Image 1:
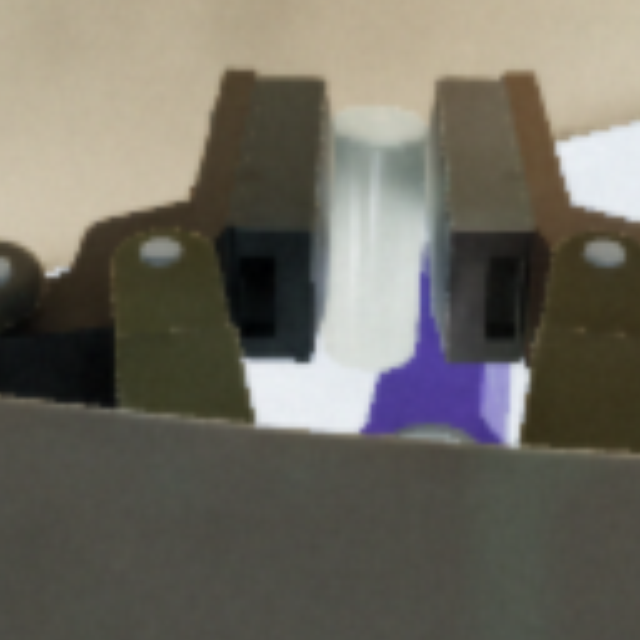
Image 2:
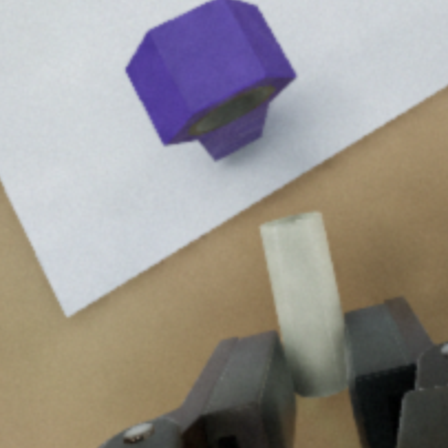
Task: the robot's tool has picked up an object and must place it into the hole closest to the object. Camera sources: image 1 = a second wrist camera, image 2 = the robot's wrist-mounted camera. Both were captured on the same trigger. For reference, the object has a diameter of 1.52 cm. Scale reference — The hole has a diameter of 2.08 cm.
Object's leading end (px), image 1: (368, 345)
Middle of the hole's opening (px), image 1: (413, 472)
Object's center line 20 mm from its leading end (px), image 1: (373, 235)
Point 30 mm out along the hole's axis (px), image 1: (369, 341)
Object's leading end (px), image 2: (290, 219)
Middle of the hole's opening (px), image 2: (232, 110)
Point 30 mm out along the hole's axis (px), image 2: (289, 215)
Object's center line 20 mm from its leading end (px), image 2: (307, 303)
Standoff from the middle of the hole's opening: 30.8 mm
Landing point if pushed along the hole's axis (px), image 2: (231, 109)
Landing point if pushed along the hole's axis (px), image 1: (413, 480)
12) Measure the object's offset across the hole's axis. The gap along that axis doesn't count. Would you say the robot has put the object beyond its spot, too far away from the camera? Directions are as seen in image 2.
No
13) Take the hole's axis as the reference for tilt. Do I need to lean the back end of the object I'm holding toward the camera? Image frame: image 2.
Yes.
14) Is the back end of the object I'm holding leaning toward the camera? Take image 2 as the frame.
No.
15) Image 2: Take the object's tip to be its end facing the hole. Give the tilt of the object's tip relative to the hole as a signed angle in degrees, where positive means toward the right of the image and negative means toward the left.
+16.8°
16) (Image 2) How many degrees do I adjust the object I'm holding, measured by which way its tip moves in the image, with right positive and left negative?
-16.8°
